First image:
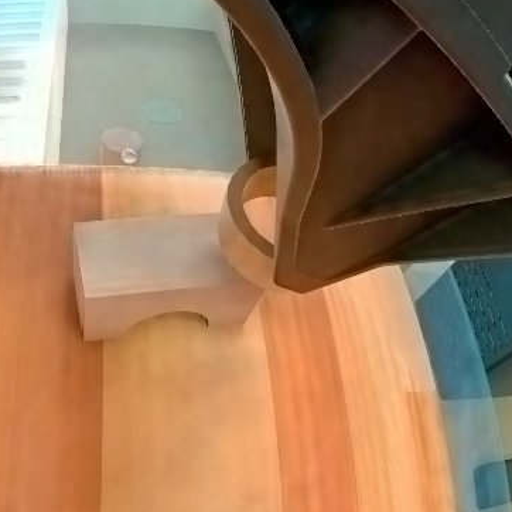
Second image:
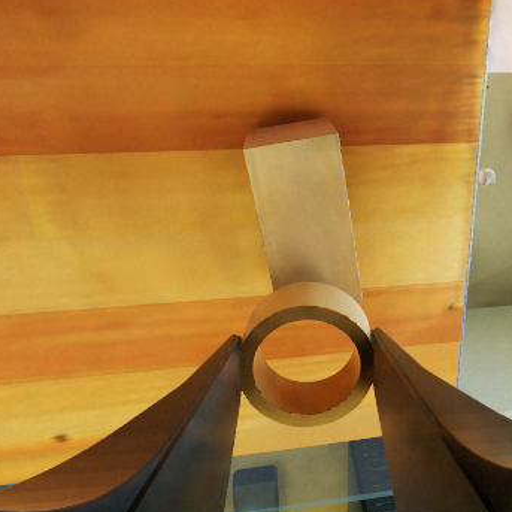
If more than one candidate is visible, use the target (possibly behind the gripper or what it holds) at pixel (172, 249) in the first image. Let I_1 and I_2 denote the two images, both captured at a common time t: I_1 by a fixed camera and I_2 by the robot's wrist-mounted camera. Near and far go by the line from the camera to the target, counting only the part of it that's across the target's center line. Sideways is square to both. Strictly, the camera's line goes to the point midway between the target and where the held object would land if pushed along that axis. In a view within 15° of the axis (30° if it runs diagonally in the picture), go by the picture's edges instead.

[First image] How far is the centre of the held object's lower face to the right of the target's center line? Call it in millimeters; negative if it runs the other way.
29
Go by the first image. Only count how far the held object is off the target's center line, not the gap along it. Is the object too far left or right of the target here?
right
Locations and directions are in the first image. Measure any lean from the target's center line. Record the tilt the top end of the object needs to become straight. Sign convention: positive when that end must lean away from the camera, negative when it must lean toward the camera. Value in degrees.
6.3°
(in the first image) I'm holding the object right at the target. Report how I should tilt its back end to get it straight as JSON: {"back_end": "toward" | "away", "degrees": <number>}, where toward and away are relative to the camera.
{"back_end": "away", "degrees": 6.3}
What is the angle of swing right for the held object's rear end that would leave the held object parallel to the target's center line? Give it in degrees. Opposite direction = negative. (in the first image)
1.1
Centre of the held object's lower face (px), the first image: (278, 236)
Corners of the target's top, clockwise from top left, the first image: (71, 222), (244, 210), (271, 280), (83, 298)
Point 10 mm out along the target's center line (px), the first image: (177, 229)
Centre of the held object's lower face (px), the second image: (307, 339)
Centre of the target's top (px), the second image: (307, 231)
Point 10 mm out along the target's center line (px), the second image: (310, 244)
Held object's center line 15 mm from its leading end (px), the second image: (307, 368)
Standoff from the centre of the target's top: 12 mm
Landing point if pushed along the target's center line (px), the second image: (305, 318)
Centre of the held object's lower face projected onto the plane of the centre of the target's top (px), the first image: (267, 258)
